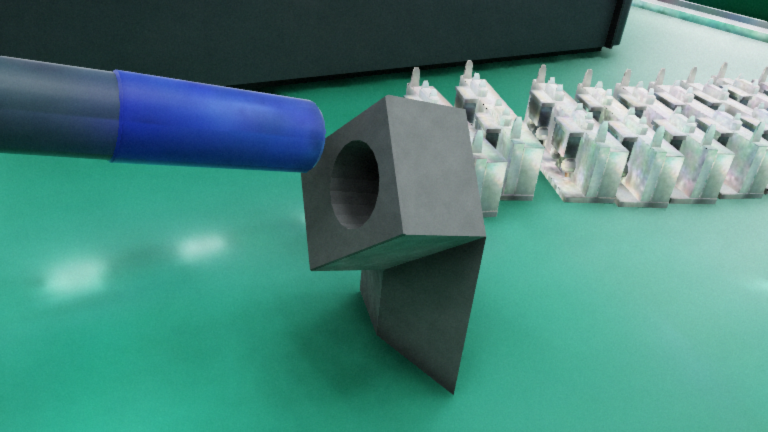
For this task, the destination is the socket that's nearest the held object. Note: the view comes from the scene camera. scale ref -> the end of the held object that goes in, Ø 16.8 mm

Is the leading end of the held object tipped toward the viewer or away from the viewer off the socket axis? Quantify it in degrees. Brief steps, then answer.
If it were straight, the held object would be seen about 62° from end-on
It's seen about 62° from end-on
Its back end leans 62 - 62 = 0°
Answer: 0°
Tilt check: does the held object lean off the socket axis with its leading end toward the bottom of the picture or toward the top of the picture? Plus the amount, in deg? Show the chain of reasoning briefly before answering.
Leading end at (309, 137)
50 mm back along its center line: (65, 112)
If it were straight, that would be at (66, 106)
The difference has a component of 5.7 px toward the bottom of the picture
At about 5.56 px/mm, that's 5.7 / 5.56 = 1.0 mm
Its back end leans asin(1.0 / 50) = 1° that way, so its leading end points toward the top of the picture
Answer: up, 1°
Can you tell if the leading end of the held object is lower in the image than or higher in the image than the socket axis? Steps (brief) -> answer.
Leading end at (309, 137), socket at (353, 184)
Gap along the axis ≈ 9.4 mm
Pushed straight in, it lands at (344, 141)
Its miss has a component of 42.0 px toward the top of the picture
Scale that way ≈ 4.28 px/mm
Offset = 42.0 / 4.28 = 9.8 mm
Answer: higher
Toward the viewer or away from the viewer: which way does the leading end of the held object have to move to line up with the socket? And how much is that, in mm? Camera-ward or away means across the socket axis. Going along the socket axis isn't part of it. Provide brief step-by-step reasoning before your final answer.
Leading end at (309, 137), socket at (353, 184)
Gap along the axis ≈ 9.4 mm
Pushed straight in, it lands at (344, 141)
Its miss has a component of 13.0 px away from the viewer
Scale that way ≈ 2.29 px/mm
Offset = 13.0 / 2.29 = 5.7 mm
Answer: toward, 5.7 mm
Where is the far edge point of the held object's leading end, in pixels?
(293, 136)
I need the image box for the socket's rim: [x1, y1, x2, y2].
[330, 140, 379, 228]
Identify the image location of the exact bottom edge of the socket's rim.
(348, 229)
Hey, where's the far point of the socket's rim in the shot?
(330, 181)
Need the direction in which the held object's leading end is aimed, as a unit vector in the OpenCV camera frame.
[0.82, 0.02, 0.58]
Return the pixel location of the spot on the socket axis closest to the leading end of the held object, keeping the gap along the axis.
(317, 181)
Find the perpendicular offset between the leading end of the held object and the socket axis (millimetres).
11.3 mm
